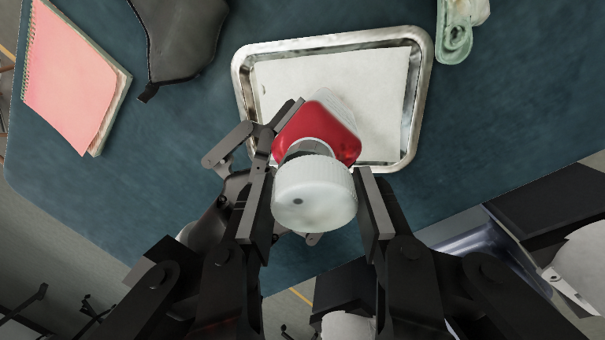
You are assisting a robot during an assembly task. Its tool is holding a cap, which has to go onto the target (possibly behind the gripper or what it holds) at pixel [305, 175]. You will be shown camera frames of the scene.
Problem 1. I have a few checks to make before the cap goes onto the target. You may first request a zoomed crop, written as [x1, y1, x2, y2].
[260, 100, 400, 240]
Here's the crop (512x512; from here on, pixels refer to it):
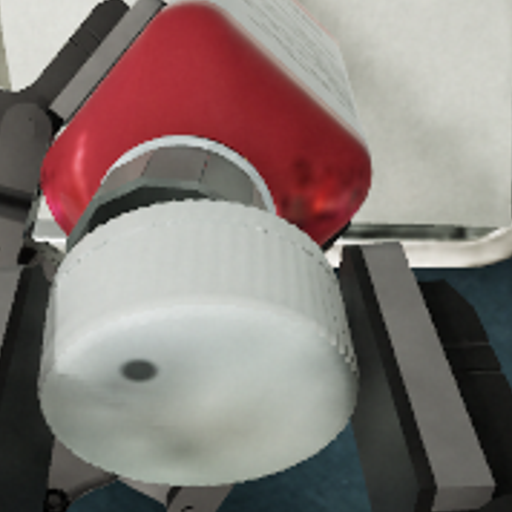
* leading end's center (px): (193,307)
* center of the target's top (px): (165,277)
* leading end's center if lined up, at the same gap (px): (150,322)
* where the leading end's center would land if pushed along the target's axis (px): (204,262)
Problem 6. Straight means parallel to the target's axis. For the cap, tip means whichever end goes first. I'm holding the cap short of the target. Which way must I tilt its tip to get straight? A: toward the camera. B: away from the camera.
B
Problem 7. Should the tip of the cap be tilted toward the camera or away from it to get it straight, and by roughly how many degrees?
Away from the camera, 15°
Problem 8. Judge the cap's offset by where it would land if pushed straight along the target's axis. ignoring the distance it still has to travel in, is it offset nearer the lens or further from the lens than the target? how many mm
nearer the lens, 4.6 mm
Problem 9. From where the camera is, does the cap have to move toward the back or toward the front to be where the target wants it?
back
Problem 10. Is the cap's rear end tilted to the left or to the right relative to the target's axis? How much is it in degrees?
13 deg right
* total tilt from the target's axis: 20 deg
